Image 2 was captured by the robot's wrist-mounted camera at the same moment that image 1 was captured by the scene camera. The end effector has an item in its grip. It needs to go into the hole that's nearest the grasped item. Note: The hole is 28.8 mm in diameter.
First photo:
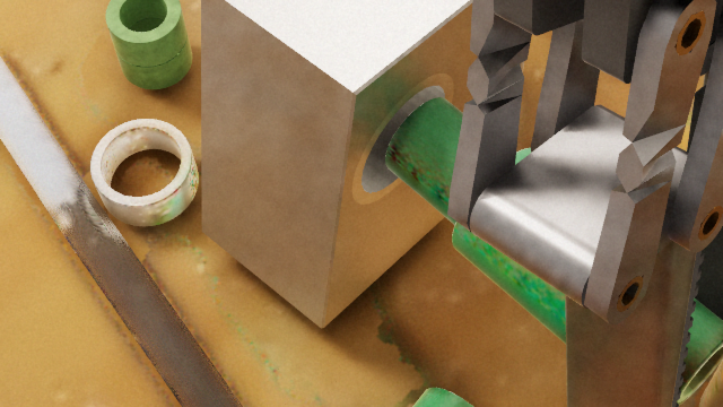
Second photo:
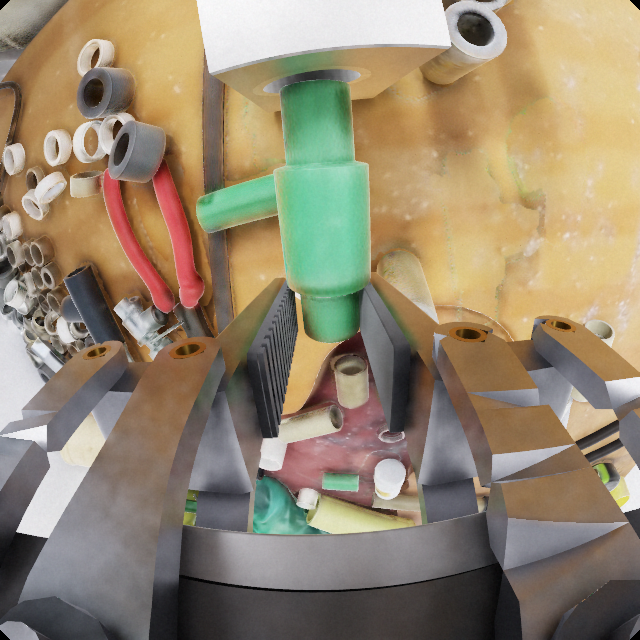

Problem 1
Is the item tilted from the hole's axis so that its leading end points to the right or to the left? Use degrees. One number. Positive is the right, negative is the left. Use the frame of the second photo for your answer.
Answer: 5
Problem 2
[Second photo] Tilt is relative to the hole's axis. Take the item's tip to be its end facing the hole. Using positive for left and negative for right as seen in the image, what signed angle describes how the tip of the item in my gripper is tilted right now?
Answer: -5°
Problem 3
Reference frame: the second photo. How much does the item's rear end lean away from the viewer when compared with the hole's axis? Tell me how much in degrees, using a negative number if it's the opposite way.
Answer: -1
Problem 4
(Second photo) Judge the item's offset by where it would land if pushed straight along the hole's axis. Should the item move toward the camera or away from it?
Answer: away
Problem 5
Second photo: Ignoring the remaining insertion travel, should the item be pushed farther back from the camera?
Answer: Yes.
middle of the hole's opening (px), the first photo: x=404, y=139
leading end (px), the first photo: x=416, y=133
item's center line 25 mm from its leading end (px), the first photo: x=499, y=201
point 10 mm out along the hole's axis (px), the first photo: x=438, y=164
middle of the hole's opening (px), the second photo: x=311, y=81
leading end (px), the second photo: x=314, y=86
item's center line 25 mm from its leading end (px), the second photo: x=320, y=168
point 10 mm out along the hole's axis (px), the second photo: x=317, y=112
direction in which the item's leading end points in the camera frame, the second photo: [-0.07, -0.85, -0.52]
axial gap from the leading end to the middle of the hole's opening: 2.6 mm
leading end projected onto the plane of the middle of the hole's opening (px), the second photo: x=313, y=78
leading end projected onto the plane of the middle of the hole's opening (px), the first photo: x=407, y=126
